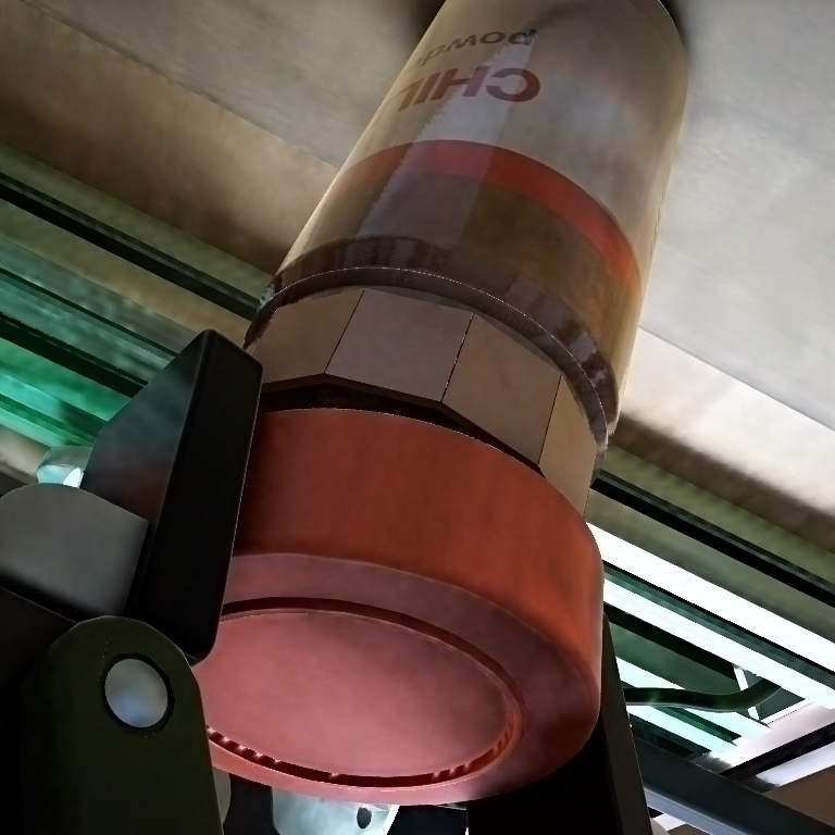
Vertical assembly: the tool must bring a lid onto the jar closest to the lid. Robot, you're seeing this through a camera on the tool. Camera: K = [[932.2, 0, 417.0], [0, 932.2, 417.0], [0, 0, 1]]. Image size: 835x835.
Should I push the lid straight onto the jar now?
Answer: No. Tilt the lid's back end 8 degrees left and 6 degrees farther from the camera, pivoting on its leading end. Then slide it straight on.
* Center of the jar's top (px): [379, 515]
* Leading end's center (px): [365, 572]
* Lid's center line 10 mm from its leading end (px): [351, 644]
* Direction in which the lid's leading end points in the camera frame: [0.11, -0.71, 0.70]
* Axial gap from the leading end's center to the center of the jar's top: 8.2 mm
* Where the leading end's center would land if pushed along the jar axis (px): [385, 518]
